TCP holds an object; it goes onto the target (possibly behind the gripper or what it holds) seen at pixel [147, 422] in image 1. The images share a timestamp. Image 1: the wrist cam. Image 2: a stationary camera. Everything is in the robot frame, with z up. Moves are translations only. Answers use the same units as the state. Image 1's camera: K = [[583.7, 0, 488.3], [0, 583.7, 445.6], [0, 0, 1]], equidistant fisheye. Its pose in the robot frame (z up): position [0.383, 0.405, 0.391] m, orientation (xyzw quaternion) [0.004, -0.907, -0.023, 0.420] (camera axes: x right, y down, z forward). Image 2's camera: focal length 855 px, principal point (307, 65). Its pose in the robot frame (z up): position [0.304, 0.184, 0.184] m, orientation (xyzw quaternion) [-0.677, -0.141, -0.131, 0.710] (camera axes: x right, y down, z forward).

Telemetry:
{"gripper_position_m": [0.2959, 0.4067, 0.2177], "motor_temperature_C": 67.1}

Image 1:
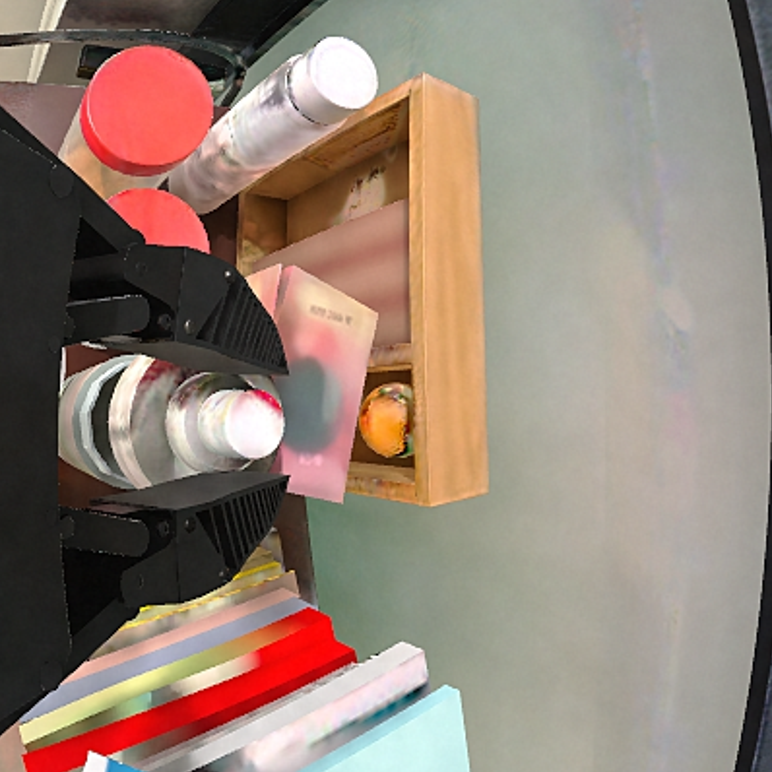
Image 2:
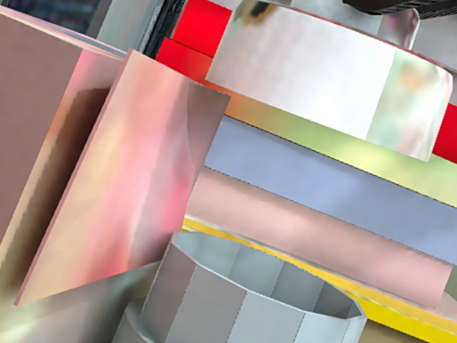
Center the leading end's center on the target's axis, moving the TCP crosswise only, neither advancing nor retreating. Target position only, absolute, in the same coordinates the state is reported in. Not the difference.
[0.2995, 0.4072, 0.2177]
